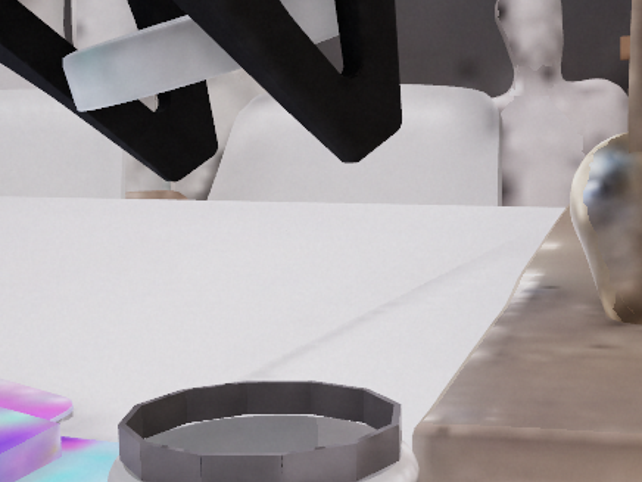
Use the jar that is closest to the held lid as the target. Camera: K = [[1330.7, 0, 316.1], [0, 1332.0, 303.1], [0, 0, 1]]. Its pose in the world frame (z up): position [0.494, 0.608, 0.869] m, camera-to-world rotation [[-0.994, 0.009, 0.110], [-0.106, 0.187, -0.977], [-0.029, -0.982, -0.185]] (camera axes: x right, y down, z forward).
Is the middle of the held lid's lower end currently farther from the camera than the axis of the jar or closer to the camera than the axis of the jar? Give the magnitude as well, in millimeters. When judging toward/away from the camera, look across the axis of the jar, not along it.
Farther, 24 mm

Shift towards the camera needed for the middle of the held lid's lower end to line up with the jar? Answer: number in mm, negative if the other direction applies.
24

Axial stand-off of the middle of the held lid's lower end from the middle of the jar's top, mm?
66 mm

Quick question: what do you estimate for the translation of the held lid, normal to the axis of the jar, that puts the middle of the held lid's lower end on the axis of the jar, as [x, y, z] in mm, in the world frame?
[-8.8, 23.3, 0.0]

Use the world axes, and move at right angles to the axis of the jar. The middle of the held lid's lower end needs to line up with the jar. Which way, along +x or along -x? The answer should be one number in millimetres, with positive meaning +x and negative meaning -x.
-9

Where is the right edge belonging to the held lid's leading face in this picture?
[368, 19]

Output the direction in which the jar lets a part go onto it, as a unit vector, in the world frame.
[0.00, 0.00, -1.00]

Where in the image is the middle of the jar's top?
[261, 414]

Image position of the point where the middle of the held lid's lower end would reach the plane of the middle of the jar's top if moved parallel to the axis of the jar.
[236, 384]

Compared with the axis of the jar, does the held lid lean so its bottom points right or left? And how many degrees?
Right, 15 degrees

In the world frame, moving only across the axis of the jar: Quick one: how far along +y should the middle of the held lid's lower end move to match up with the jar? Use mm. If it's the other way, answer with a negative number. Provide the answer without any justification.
23

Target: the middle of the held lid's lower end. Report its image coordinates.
[223, 64]

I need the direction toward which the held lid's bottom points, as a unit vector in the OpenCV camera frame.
[0.29, 0.93, 0.24]

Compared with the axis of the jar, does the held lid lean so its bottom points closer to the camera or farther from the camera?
Farther

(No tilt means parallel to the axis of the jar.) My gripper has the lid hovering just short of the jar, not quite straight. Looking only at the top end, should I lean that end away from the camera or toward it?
Away from the camera.

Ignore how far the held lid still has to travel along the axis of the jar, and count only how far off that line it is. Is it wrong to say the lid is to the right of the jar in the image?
Yes

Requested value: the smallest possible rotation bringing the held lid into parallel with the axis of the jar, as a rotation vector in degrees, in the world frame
[5, -15, 0]
